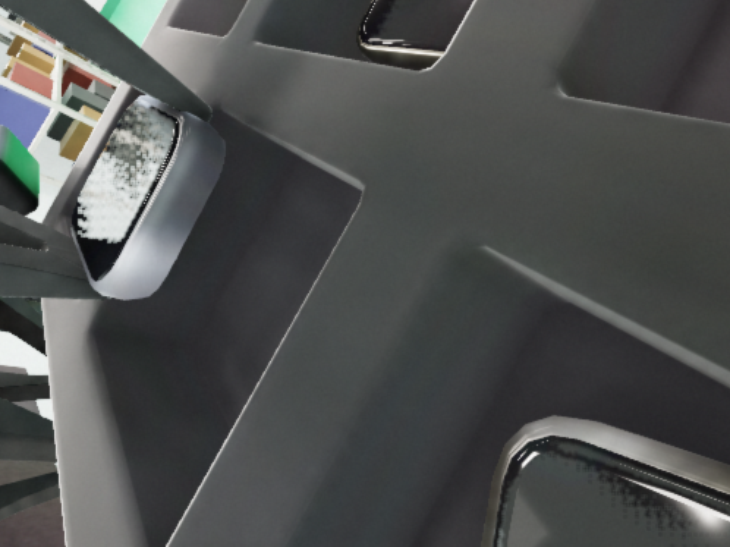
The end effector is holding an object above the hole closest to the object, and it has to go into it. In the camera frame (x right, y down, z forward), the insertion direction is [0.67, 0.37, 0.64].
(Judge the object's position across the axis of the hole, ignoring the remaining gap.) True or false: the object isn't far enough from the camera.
False
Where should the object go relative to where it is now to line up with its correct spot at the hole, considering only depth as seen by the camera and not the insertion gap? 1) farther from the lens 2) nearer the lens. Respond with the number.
2
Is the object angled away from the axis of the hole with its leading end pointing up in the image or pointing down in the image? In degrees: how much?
0 degrees
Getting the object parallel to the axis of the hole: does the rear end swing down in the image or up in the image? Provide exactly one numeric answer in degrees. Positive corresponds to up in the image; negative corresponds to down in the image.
0
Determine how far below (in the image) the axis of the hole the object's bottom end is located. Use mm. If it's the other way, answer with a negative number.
-13.5
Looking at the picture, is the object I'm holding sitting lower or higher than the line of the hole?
higher
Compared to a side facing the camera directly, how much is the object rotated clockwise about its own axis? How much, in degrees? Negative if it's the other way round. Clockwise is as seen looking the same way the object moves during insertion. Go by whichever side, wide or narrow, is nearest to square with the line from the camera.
10
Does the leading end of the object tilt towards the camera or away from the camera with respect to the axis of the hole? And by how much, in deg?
0 degrees
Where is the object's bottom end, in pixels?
[168, 198]
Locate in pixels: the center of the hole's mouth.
[188, 278]
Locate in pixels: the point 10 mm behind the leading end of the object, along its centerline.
[123, 180]
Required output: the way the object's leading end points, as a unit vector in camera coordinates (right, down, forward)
[0.67, 0.36, 0.65]
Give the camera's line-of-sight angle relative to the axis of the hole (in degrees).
63 degrees
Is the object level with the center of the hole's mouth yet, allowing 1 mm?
yes
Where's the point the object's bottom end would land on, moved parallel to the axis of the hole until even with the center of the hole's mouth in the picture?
[171, 199]
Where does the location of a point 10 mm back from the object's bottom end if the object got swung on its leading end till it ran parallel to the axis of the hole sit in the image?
[123, 180]
